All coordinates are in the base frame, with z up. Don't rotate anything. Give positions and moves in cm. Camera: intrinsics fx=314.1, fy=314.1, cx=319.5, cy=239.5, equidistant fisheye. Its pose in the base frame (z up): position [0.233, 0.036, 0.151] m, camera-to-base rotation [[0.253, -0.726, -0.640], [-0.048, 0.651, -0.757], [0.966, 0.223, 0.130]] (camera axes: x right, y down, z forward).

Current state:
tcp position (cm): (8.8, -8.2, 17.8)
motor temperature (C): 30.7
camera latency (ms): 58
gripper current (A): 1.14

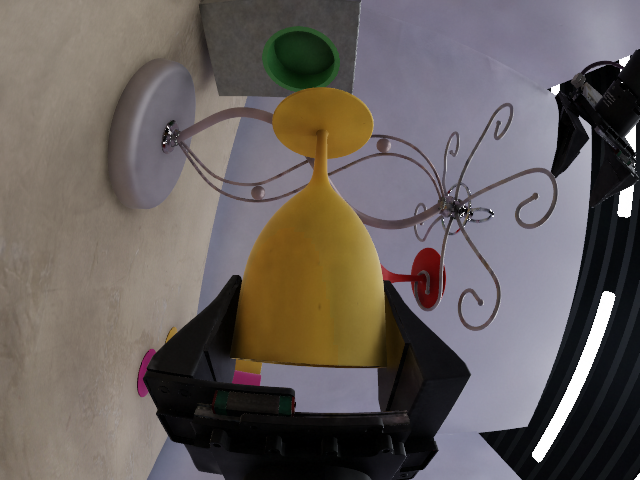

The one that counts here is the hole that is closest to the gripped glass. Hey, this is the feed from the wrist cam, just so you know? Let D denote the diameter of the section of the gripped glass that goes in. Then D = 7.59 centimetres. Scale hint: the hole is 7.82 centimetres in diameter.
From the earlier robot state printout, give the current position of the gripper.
(8.8, -8.2, 17.8)
